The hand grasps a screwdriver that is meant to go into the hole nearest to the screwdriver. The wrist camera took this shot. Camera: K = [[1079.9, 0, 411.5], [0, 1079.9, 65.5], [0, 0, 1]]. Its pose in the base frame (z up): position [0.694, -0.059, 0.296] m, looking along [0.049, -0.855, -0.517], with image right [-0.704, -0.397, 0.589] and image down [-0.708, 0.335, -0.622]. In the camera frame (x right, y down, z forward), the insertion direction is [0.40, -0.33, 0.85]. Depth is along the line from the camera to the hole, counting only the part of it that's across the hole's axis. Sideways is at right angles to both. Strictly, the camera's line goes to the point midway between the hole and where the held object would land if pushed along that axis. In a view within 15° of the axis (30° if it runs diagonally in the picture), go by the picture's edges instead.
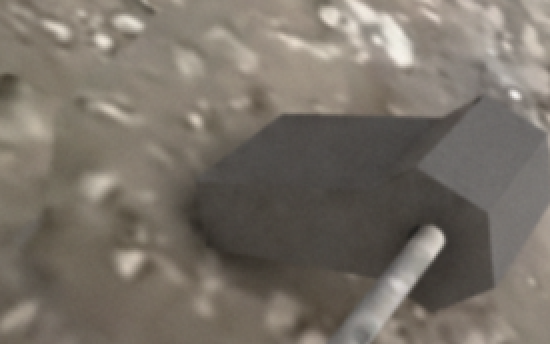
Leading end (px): (431, 237)
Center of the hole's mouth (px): (424, 242)
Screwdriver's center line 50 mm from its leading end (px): (354, 332)
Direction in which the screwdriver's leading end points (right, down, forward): [0.39, -0.33, 0.86]
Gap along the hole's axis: 3 mm
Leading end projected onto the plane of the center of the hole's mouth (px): (435, 232)
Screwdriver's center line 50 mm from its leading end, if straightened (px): (353, 333)
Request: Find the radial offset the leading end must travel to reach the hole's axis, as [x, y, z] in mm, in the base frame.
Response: [0.1, 0.0, -5.3]
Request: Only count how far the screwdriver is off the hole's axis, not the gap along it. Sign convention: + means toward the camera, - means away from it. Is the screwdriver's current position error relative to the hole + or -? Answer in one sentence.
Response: The error is +.
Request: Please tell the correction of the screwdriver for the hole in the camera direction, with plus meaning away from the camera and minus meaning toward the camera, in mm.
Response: +5 mm
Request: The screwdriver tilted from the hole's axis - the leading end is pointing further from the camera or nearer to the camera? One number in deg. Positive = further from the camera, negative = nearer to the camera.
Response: 0
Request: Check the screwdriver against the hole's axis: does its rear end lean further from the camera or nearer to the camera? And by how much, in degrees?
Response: 0°
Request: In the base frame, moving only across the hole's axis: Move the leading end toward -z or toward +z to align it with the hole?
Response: -z
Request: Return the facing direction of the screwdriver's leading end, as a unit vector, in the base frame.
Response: [0.00, -1.00, -0.01]
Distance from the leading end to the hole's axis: 5 mm
